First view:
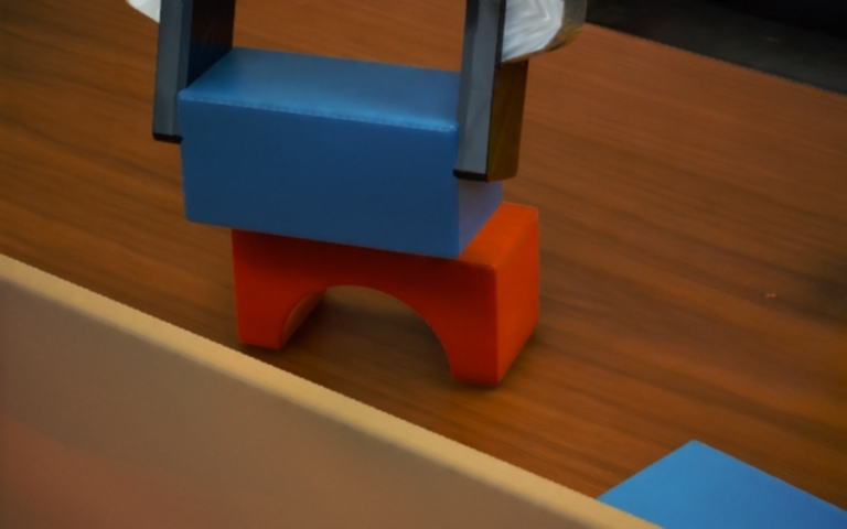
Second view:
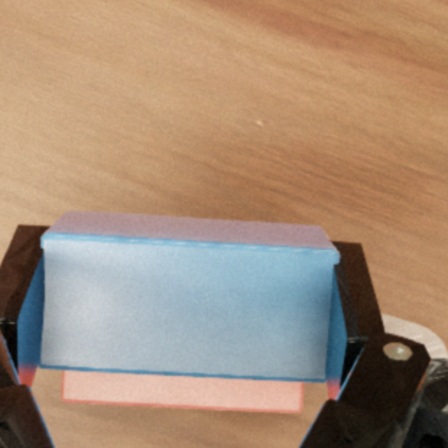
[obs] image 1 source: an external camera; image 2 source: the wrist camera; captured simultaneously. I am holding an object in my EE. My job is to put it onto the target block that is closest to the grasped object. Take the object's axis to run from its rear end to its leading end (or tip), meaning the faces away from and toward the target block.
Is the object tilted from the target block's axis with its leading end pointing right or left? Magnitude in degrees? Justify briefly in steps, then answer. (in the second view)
Leading end at (190, 276)
20 mm back along its center line: (189, 298)
If it were straight, that would be at (186, 295)
The difference has a component of 2.2 px right
At about 4.78 px/mm, that's 2.2 / 4.78 = 0.5 mm
Its rear end leans asin(0.5 / 20) = 1° that way, so its leading end points left
So: Left, 1°

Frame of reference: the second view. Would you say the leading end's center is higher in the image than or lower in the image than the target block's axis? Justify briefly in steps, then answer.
Leading end at (190, 276), target block at (184, 351)
Gap along the axis ≈ 10.3 mm
Pushed straight on, it lands at (192, 268)
Its miss has a component of 83.3 px up in the image
Scale that way ≈ 4.03 px/mm
Offset = 83.3 / 4.03 = 20.7 mm
So: Higher

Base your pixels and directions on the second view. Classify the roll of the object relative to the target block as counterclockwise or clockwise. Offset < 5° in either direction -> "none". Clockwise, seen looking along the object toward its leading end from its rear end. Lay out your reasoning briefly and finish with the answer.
Across its leading end, its midline runs from (60, 269) to (319, 283)
Matched to the target block, that would run from (60, 271) to (319, 281)
So it's rolled about 1° clockwise
So: none

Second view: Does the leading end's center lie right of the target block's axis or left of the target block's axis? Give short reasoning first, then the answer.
Leading end at (190, 276), target block at (184, 351)
Gap along the axis ≈ 10.3 mm
Pushed straight on, it lands at (192, 268)
Its miss has a component of 9.2 px right
Scale that way ≈ 4.11 px/mm
Offset = 9.2 / 4.11 = 2.2 mm
So: Right

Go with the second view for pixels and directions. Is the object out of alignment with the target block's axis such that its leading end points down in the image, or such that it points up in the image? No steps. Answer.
Up
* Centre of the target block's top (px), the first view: (385, 215)
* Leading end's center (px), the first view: (343, 213)
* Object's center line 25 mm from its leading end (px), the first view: (338, 101)
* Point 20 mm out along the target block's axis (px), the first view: (383, 130)
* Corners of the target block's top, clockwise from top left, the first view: (281, 167), (540, 205), (497, 266), (229, 225)
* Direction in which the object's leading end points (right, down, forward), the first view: [0.03, 0.90, 0.44]
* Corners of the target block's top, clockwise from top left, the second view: (63, 287), (309, 298), (302, 414), (59, 404)
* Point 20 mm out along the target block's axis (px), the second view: (179, 376)
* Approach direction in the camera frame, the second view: [-0.02, -0.09, 1.00]
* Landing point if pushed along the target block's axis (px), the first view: (345, 258)

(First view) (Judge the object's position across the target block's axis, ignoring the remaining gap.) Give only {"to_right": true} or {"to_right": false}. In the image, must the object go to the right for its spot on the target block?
{"to_right": true}
